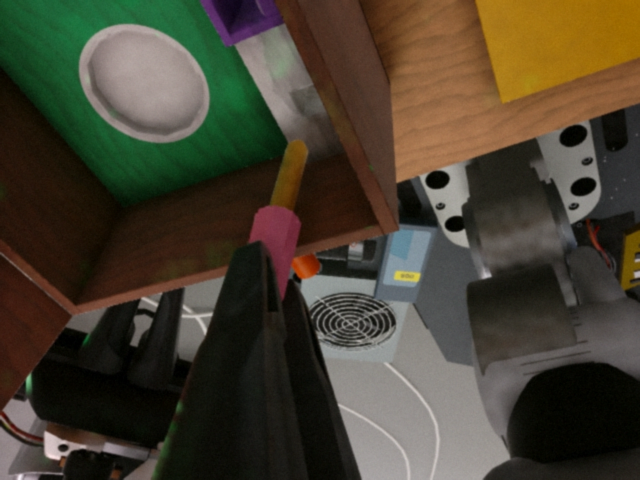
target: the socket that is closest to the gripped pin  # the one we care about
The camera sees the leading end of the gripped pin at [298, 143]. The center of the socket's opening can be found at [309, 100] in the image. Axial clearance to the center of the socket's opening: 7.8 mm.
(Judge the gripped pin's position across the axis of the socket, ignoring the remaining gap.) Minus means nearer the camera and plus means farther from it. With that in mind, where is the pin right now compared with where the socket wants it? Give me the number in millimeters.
+9.5 mm

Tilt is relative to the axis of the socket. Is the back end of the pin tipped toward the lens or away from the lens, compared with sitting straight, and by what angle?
Away from the lens, 7°

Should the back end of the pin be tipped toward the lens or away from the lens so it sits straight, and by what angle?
Toward the lens, 7°

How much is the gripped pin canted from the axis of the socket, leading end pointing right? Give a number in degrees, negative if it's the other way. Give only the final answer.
4

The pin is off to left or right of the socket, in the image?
Left

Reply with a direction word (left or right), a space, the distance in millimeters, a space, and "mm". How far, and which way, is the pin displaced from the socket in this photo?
left 1.2 mm
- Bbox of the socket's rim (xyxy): [290, 82, 329, 116]
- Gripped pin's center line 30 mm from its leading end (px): [277, 222]
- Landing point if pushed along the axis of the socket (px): [301, 128]
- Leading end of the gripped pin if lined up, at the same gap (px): [307, 114]
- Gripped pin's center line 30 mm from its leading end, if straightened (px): [287, 213]
